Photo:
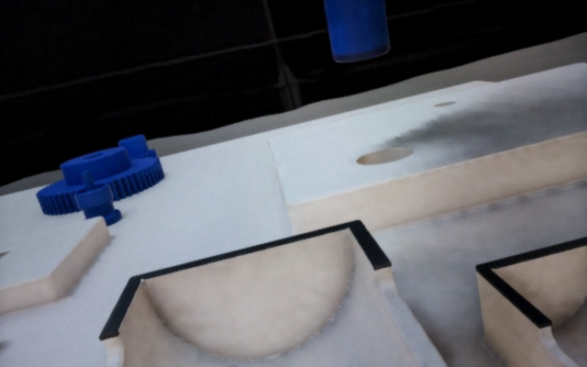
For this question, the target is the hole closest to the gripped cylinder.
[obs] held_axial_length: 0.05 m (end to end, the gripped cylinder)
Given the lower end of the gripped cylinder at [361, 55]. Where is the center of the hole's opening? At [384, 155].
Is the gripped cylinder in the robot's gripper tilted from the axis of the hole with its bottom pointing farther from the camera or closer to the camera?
Farther
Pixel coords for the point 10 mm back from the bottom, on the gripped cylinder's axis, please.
[356, 19]
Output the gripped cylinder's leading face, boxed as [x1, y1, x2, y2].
[333, 48, 390, 63]
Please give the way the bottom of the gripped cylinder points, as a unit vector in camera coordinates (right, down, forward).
[0.20, 0.90, 0.39]
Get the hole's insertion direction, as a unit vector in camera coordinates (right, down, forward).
[0.22, 0.94, 0.26]
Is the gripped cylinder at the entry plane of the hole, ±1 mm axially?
No
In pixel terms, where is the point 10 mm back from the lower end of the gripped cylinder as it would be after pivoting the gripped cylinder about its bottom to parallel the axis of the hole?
[355, 19]
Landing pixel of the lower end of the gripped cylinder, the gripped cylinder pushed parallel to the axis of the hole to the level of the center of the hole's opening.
[379, 154]
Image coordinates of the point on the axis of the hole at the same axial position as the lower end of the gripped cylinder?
[366, 54]
